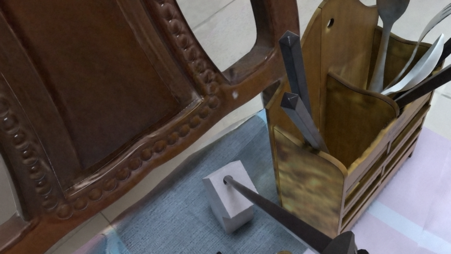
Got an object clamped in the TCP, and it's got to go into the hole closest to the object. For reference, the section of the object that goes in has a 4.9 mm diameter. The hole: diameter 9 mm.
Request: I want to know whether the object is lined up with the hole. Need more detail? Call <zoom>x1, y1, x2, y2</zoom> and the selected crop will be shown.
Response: <zoom>170, 130, 270, 230</zoom>
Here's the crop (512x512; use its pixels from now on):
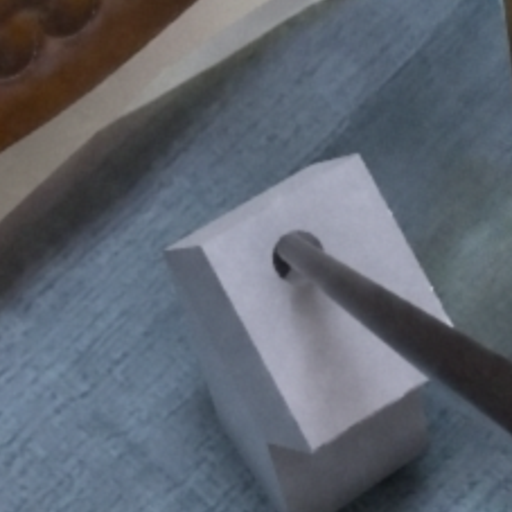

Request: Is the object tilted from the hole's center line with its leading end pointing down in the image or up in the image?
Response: Up

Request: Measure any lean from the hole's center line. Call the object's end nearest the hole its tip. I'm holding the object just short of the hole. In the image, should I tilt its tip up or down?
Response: Down

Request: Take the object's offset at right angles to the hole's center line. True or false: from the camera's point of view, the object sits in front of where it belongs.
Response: True

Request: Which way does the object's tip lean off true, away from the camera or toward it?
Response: Away

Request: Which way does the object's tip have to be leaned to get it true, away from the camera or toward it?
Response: Toward
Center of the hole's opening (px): (298, 257)
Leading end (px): (288, 246)
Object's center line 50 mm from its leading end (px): (350, 289)
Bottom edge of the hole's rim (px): (301, 285)
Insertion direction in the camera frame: [-0.26, 0.15, 0.95]
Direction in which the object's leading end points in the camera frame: [-0.17, 0.01, 0.98]
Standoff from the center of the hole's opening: 0.9 mm
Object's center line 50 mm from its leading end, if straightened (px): (380, 236)
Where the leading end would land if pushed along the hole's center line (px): (287, 246)
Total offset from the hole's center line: 2.7 mm
